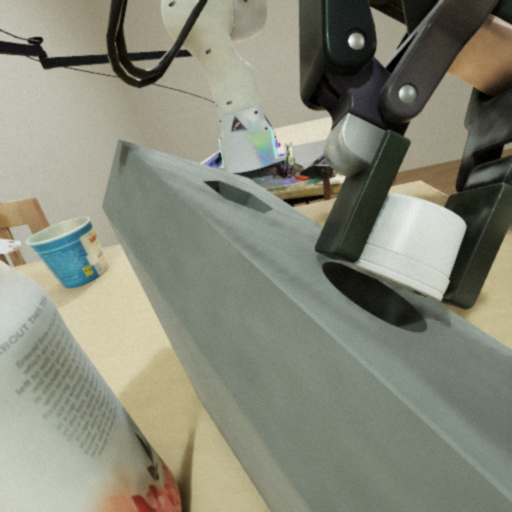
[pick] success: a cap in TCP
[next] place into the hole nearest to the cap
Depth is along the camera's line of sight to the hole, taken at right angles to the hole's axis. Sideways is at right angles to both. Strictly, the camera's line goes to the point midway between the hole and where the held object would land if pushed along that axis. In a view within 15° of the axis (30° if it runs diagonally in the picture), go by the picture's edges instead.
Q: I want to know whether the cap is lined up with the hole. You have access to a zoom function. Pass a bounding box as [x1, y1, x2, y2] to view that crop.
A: [240, 180, 450, 390]
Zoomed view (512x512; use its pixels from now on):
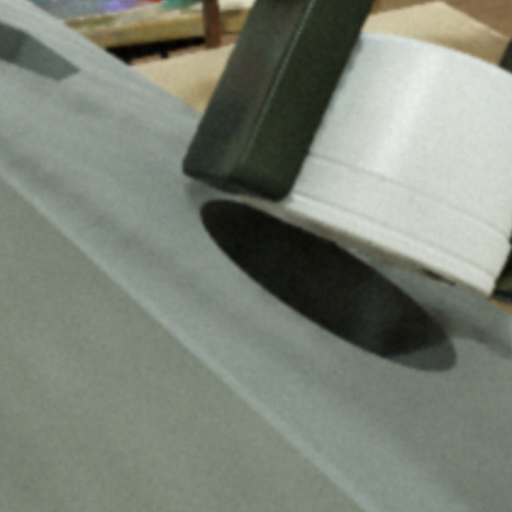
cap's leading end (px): (350,242)
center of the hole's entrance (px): (323,274)
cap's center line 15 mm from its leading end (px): (397,136)
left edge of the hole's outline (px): (206,201)
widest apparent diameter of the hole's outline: 298 px
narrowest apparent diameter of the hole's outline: 78 px
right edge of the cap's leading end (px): (486,298)
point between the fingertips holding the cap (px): (353,240)
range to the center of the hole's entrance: 10.4 cm
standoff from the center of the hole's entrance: 5.5 mm
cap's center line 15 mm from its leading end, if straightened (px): (418,143)
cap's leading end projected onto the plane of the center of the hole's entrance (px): (326,276)
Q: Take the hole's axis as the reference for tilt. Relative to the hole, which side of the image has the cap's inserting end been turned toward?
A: Right
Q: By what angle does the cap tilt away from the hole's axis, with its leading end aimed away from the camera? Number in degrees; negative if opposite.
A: -16
